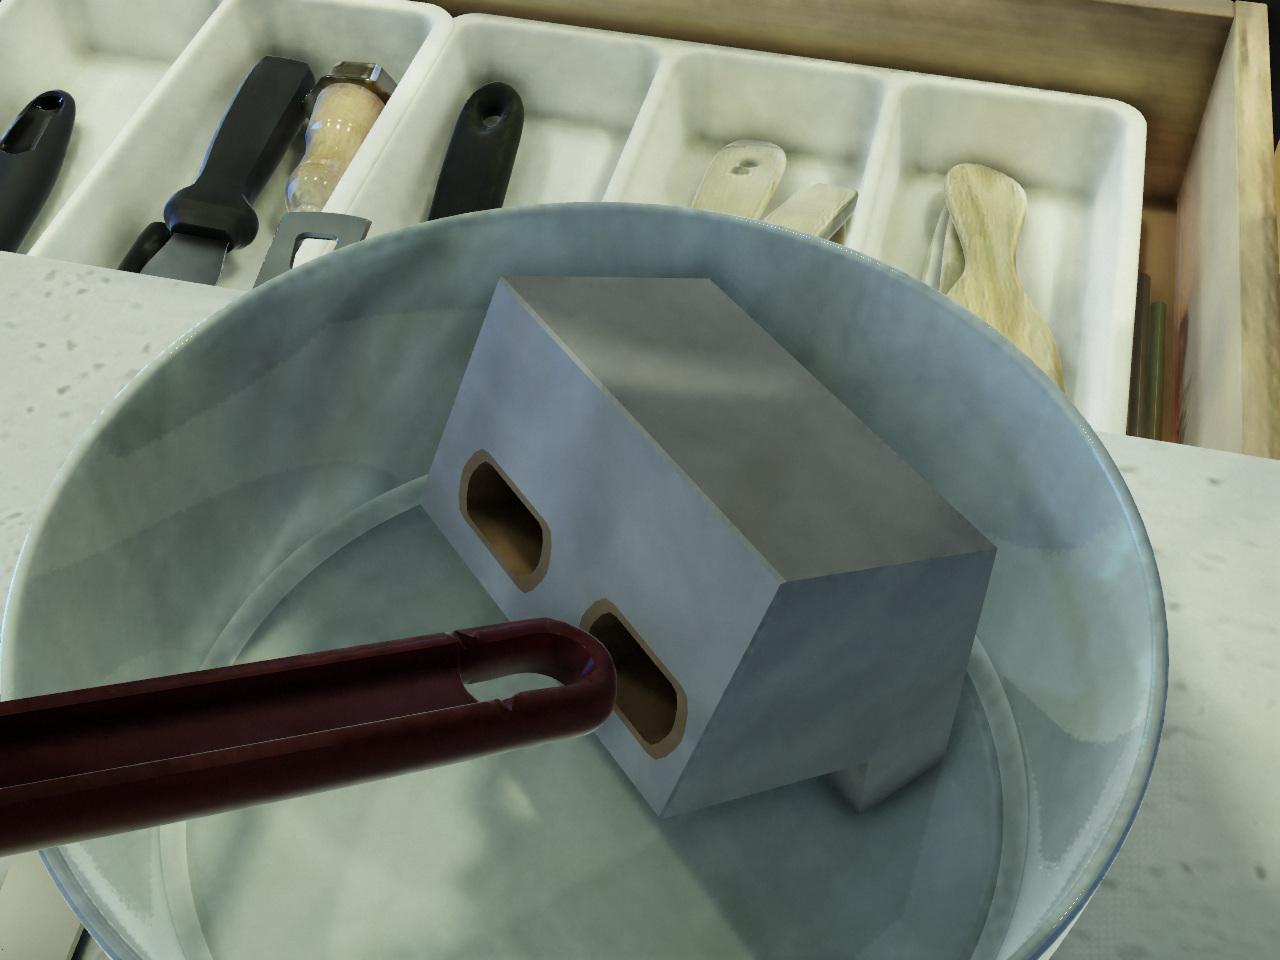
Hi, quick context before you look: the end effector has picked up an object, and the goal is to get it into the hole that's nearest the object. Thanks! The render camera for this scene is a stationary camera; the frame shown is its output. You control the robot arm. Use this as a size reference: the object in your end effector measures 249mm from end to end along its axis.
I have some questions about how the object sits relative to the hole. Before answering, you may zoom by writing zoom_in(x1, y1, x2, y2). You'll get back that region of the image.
zoom_in(100, 200, 860, 960)
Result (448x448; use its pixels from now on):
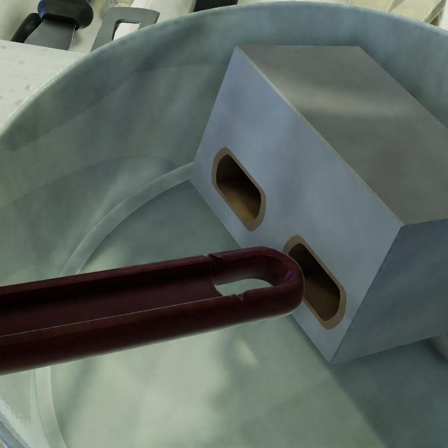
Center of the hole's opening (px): (312, 281)
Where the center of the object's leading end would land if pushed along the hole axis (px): (321, 271)
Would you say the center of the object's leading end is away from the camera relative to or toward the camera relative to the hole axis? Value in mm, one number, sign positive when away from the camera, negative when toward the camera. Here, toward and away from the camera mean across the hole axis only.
-4.4
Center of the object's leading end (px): (297, 275)
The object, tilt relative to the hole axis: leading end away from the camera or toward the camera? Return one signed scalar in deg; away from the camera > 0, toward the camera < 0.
-1
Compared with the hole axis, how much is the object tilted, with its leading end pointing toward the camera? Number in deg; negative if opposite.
1
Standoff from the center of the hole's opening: 7.8 mm
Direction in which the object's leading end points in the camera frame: [0.77, -0.07, 0.63]
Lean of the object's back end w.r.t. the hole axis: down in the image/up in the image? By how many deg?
0°
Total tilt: 1°
